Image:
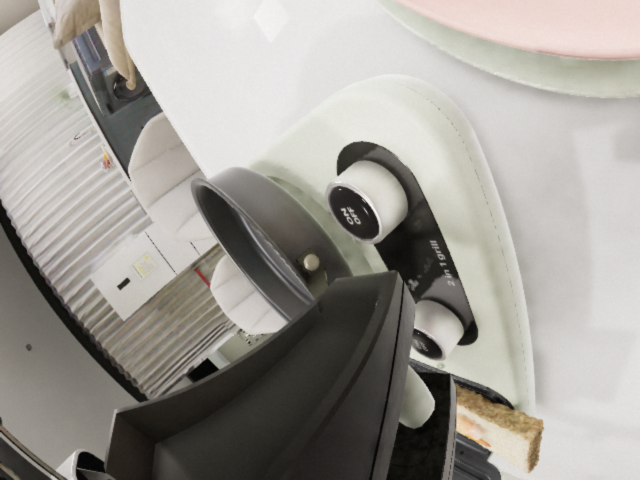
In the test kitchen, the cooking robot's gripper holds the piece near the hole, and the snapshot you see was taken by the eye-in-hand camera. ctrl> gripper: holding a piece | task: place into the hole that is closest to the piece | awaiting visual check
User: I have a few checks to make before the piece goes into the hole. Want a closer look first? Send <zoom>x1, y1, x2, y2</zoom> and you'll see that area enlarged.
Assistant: <zoom>160, 30, 520, 390</zoom>
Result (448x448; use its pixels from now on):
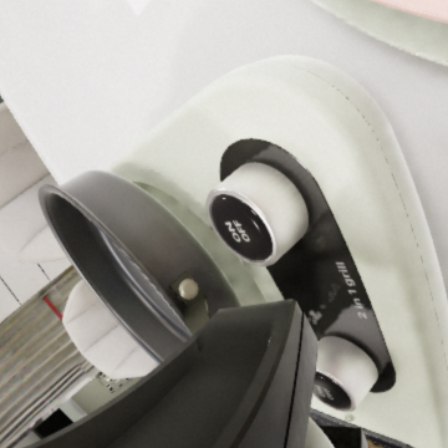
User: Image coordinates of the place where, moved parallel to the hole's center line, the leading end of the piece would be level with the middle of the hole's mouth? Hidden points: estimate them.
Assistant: [181, 256]
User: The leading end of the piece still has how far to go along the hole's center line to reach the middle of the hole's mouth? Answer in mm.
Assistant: 14.6 mm
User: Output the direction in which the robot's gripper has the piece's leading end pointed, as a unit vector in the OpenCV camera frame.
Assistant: [0.69, -0.61, 0.38]
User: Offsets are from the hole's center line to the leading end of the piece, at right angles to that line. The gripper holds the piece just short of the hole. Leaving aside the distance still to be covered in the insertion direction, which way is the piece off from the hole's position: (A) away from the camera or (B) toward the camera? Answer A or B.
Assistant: B
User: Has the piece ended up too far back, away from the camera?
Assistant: No
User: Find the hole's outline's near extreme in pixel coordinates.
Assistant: [229, 248]
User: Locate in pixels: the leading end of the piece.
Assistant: [164, 270]
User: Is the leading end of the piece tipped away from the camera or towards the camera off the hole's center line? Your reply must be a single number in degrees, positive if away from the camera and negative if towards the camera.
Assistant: -1
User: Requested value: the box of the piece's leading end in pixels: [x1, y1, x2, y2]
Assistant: [92, 172, 253, 354]
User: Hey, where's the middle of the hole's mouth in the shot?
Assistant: [186, 281]
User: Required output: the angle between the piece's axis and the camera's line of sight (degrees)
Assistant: 73°
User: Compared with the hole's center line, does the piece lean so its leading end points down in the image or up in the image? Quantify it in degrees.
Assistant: up, 1°
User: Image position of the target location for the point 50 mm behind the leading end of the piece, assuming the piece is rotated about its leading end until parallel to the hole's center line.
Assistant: [100, 324]
